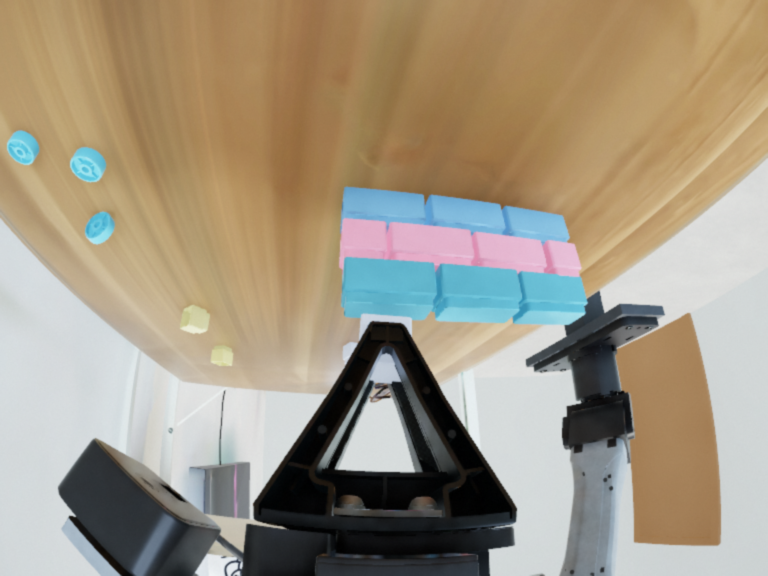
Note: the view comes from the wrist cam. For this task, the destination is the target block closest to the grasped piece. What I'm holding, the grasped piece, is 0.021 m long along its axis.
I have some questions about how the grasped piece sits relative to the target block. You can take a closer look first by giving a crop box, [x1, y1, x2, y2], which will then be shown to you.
[290, 280, 460, 450]
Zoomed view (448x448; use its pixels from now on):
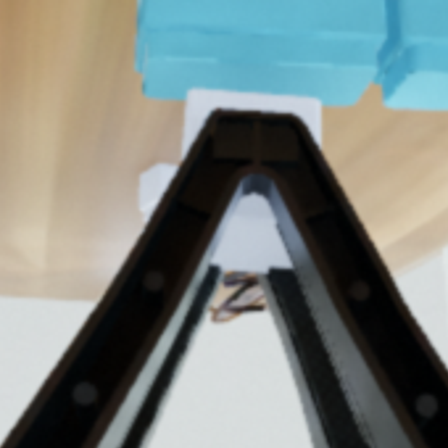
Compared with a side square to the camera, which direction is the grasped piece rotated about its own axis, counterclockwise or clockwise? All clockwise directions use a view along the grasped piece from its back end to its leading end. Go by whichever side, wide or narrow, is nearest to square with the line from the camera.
Clockwise
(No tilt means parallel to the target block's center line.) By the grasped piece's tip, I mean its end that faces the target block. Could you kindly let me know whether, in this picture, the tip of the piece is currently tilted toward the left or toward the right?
The tip is tilted toward the right.
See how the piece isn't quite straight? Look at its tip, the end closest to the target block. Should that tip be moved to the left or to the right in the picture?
Left
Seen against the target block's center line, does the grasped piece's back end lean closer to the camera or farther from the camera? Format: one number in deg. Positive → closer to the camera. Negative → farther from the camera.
14.0
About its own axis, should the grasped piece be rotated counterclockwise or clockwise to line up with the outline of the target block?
Clockwise
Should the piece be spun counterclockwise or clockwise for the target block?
Clockwise
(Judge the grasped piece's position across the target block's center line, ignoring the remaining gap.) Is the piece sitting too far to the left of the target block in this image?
Yes
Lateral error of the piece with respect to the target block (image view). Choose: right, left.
Left
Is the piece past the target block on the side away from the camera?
No
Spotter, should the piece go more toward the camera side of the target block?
No
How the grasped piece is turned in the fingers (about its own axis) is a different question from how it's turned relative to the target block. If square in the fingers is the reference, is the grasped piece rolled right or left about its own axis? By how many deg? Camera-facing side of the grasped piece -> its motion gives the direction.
Left, 0.1°
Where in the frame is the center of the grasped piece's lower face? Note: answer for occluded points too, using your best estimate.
[248, 129]
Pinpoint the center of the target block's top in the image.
[257, 84]
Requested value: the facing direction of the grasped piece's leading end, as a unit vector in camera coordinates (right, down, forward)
[0.03, -0.76, 0.64]
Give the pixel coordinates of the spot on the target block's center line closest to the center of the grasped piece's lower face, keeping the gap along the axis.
[259, 137]
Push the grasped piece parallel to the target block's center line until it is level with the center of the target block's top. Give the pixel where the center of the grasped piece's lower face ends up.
[247, 74]
